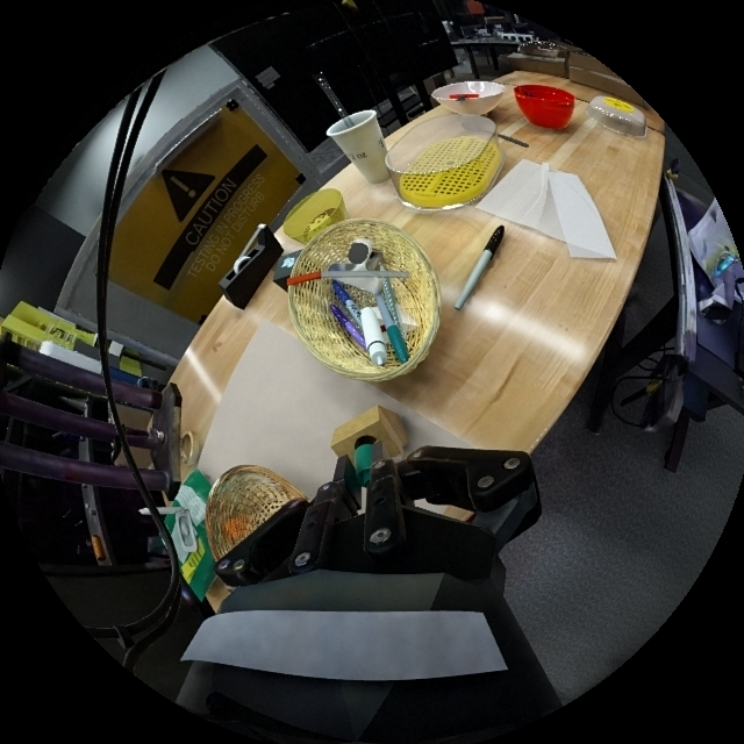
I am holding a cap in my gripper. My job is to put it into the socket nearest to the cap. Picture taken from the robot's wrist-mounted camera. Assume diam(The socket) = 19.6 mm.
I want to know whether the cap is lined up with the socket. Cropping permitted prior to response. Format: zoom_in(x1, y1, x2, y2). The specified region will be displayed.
zoom_in(300, 390, 420, 510)
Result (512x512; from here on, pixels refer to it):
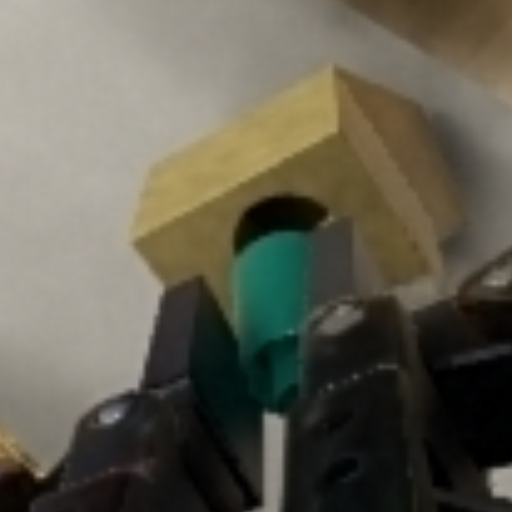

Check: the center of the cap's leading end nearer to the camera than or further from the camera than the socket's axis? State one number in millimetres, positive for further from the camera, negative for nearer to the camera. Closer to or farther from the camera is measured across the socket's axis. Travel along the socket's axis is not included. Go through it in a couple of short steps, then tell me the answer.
Leading end at (287, 279), socket at (287, 242)
Gap along the axis ≈ 13.0 mm
Pushed straight in, it lands at (287, 244)
Its miss has a component of 2.0 px further from the camera
Scale that way ≈ 4.83 px/mm
Offset = 2.0 / 4.83 = 0.4 mm
Answer: 0.4

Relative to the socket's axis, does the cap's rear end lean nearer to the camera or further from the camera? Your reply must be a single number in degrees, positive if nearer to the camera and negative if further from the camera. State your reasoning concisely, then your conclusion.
Leading end at (287, 279)
30 mm back along its center line: (300, 376)
If it were straight, that would be at (286, 378)
The difference has a component of 1.7 px nearer to the camera
At about 5.48 px/mm, that's 1.7 / 5.48 = 0.3 mm
Its rear end leans asin(0.3 / 30) = 1° that way, so its leading end points further from the camera
Answer: 1

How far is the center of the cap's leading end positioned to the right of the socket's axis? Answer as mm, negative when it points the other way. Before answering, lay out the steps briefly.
Leading end at (287, 279), socket at (287, 242)
Gap along the axis ≈ 13.0 mm
Pushed straight in, it lands at (287, 244)
Its miss has a component of 0.3 px to the right
Scale that way ≈ 5.59 px/mm
Offset = 0.3 / 5.59 = 0.1 mm
Answer: 0.1

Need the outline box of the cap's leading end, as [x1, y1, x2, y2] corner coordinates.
[232, 231, 342, 325]

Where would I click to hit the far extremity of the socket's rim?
(286, 289)

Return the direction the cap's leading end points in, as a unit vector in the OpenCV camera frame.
[-0.08, -0.19, 0.98]

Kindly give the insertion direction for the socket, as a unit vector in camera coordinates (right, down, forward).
[-0.01, -0.20, 0.98]
